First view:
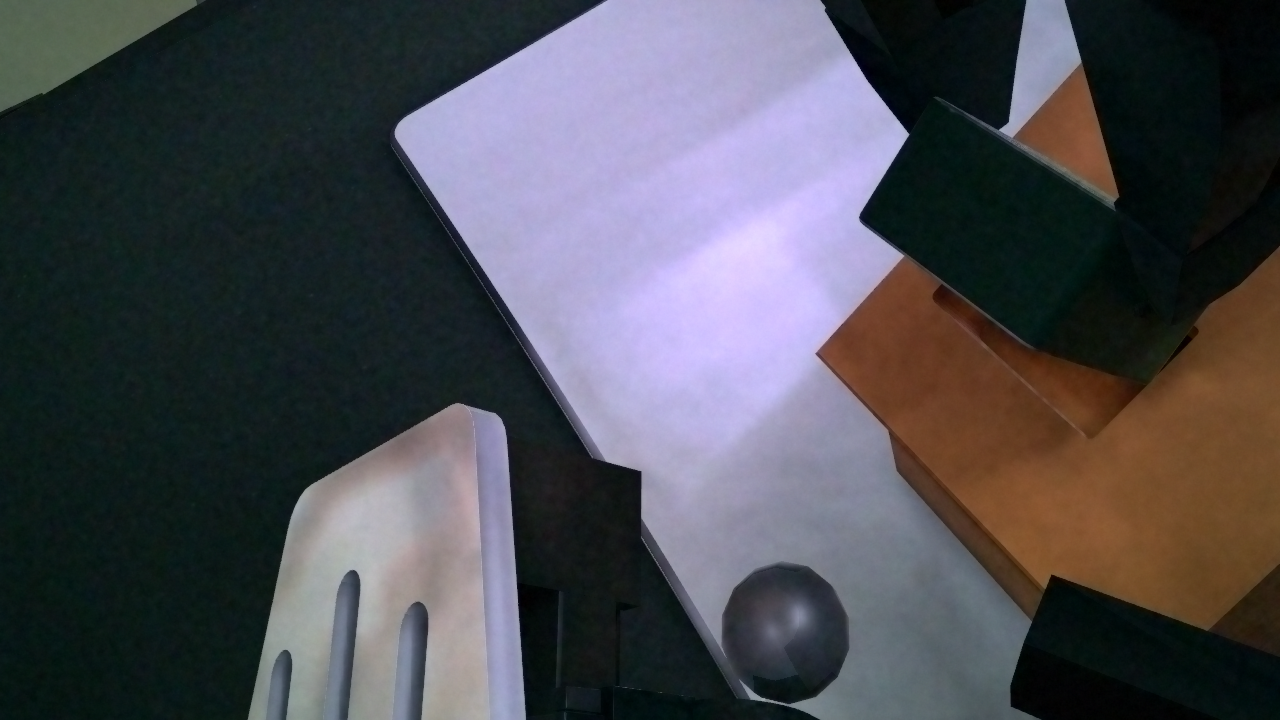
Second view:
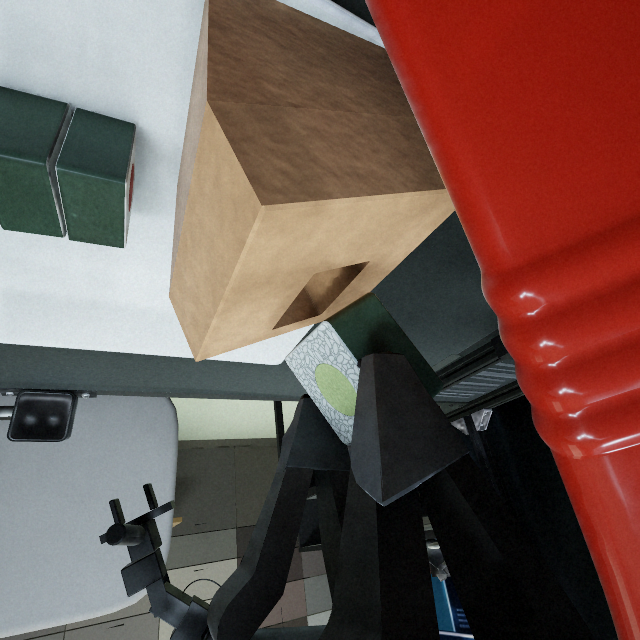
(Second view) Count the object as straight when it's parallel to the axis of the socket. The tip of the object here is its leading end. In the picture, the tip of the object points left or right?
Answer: left

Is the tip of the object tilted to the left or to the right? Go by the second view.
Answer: The tip is tilted to the left.

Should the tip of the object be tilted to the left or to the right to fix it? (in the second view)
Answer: The tip should be tilted to the right.

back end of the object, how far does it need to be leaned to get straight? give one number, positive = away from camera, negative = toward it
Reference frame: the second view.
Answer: -9°

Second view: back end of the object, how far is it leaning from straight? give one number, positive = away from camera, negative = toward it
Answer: +9°

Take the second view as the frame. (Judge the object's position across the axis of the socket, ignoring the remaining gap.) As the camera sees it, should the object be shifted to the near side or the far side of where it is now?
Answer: the far side

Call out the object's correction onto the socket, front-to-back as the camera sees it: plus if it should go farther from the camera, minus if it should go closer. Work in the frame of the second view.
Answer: +11.3 mm

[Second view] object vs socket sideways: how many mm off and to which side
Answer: 2.7 mm, left

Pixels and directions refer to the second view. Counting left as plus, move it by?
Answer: -2.7 mm

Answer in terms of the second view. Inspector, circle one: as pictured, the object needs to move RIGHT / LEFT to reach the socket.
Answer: Right
